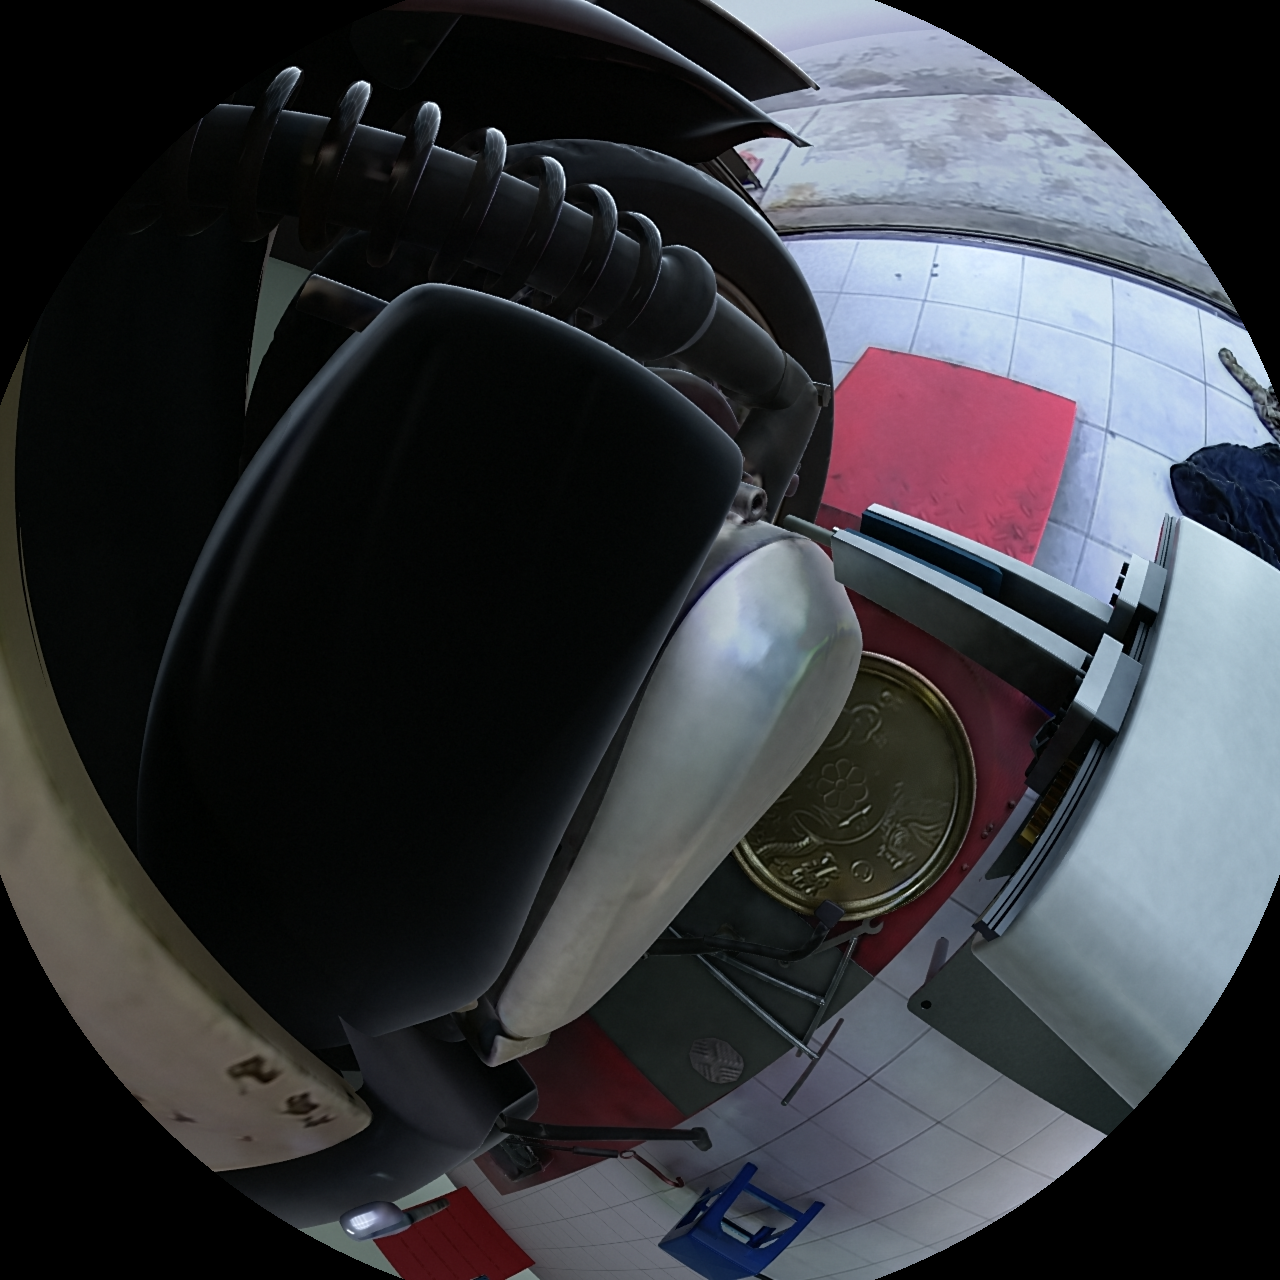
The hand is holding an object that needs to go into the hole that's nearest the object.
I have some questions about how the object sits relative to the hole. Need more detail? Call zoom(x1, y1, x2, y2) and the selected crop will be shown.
zoom(720, 470, 860, 610)
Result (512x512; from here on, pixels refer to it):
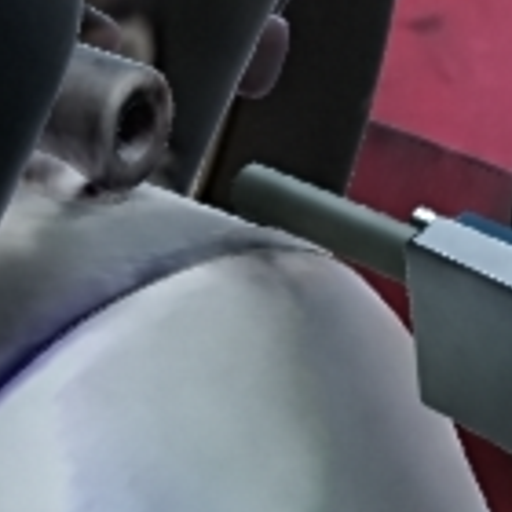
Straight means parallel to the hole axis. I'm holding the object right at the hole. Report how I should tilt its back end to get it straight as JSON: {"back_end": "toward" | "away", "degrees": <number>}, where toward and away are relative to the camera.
{"back_end": "away", "degrees": 11}
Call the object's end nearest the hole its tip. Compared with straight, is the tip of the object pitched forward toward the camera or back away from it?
The tip is pitched back away from the camera.
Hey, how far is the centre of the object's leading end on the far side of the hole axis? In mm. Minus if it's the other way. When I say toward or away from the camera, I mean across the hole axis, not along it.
8
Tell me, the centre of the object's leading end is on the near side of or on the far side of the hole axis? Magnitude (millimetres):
8 mm to the far side
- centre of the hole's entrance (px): [136, 131]
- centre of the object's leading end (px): [246, 187]
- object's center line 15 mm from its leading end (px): [345, 228]
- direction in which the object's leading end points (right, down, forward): [-0.49, -0.46, 0.74]
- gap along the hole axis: 11 mm
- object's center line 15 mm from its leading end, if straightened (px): [358, 232]
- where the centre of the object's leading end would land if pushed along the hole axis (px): [169, 157]
